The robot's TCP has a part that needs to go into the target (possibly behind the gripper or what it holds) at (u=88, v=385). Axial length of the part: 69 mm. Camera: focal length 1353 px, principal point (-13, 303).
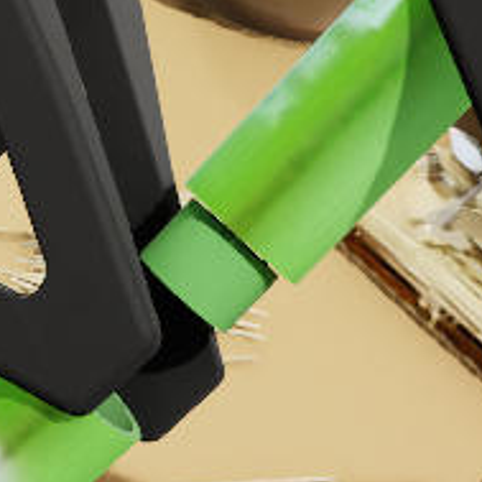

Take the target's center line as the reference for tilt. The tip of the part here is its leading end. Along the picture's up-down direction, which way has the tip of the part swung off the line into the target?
Downward
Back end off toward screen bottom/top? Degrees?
Toward screen top, 3°
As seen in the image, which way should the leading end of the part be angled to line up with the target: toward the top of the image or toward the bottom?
top
